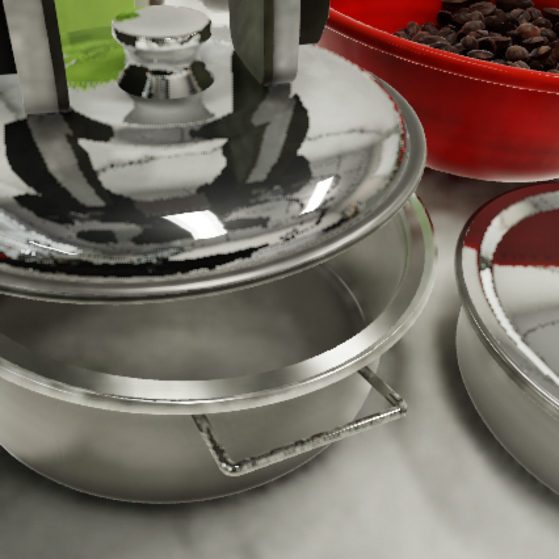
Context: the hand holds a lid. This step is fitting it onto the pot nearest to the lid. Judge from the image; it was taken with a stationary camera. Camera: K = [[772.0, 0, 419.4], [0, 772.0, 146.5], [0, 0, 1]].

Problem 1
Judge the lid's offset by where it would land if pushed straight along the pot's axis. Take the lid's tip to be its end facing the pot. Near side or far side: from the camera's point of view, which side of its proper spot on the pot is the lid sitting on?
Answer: Near side
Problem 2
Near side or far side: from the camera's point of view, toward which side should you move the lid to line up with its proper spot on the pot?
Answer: Far side
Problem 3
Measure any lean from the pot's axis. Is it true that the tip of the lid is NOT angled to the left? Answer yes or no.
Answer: yes
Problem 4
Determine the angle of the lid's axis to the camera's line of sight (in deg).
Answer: 61 degrees
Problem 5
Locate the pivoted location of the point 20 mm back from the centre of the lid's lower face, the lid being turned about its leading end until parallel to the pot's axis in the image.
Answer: (176, 37)
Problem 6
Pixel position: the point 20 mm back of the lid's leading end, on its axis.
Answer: (163, 35)
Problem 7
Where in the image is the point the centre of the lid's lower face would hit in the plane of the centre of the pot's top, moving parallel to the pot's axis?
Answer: (165, 225)
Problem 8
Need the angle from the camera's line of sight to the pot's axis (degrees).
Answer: 54 degrees
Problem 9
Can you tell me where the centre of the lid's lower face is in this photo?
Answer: (170, 136)
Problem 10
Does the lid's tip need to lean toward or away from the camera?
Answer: It needs to lean away from the camera.
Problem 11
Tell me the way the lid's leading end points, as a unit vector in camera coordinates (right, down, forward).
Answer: [-0.10, 0.87, 0.49]
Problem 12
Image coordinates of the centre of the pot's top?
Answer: (197, 211)
